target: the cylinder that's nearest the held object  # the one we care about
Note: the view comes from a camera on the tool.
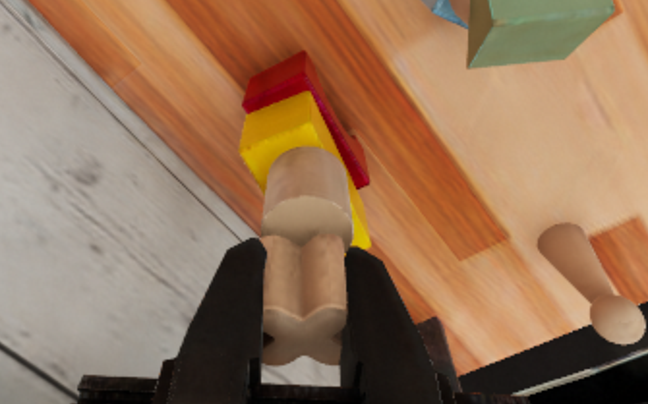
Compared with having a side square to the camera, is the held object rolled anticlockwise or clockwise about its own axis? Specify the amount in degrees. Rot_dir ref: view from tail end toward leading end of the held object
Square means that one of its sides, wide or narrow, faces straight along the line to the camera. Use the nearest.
3° anticlockwise

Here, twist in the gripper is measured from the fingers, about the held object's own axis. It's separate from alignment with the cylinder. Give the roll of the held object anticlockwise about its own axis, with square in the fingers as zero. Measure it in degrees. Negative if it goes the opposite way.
+7

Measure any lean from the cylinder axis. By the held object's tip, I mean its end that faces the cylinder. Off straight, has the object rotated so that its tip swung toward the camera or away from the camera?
Toward the camera

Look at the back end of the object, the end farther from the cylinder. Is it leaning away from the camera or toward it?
Away

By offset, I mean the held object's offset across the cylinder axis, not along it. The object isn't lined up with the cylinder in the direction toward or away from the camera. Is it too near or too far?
Too far
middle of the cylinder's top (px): x=307, y=234
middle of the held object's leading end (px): x=302, y=264
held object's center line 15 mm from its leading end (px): x=302, y=306
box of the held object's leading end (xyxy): [256, 232, 344, 293]
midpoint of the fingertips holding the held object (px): x=302, y=271
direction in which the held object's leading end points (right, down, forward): [0.02, -0.52, 0.85]
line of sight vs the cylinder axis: 41°
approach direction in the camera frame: [0.04, -0.45, 0.89]
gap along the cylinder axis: 1.5 mm
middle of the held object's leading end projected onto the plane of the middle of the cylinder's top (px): x=302, y=261
